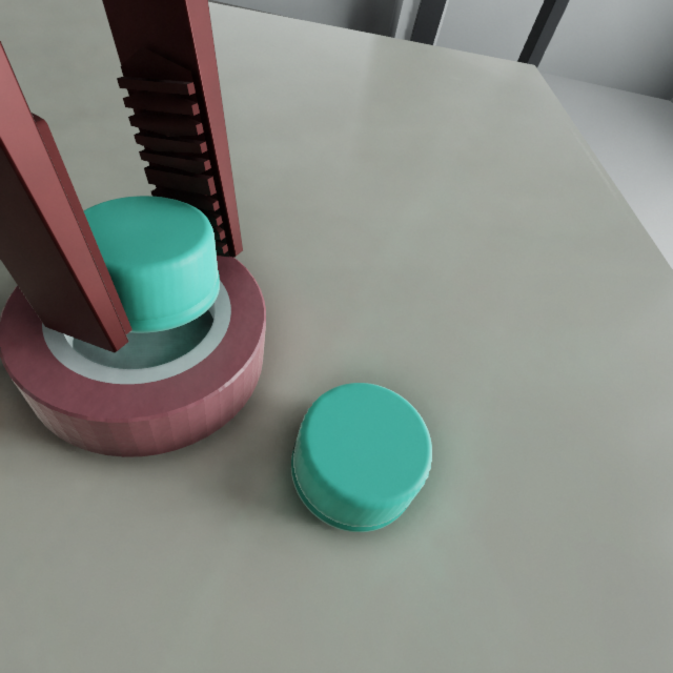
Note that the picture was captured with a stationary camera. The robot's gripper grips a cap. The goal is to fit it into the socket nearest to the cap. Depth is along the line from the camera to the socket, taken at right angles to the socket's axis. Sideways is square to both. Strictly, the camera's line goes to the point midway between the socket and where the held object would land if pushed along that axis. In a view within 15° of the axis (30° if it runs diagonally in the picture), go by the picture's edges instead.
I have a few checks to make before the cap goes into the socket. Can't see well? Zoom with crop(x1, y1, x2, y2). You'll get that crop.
crop(0, 140, 340, 480)
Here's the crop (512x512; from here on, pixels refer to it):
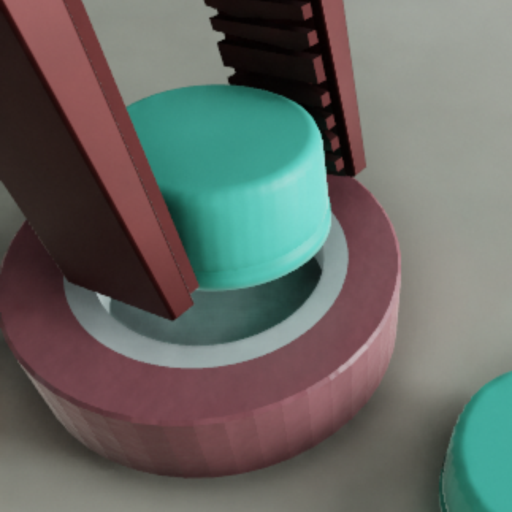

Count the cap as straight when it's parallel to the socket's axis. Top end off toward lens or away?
away

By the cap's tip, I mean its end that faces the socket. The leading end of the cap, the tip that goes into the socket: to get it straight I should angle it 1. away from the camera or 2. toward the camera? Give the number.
1

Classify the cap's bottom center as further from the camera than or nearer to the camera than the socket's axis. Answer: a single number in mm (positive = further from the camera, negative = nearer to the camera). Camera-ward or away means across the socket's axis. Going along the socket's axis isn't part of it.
3.0

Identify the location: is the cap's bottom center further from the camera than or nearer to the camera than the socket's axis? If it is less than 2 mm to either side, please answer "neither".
further
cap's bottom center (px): [229, 222]
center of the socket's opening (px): [213, 256]
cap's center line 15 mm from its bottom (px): [213, 144]
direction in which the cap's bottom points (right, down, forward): [-0.12, 0.71, 0.69]
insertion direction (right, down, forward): [-0.17, 0.61, 0.77]
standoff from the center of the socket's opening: 4.5 mm
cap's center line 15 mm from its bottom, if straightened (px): [215, 152]
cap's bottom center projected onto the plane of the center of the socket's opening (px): [232, 240]
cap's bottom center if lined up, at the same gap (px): [209, 238]
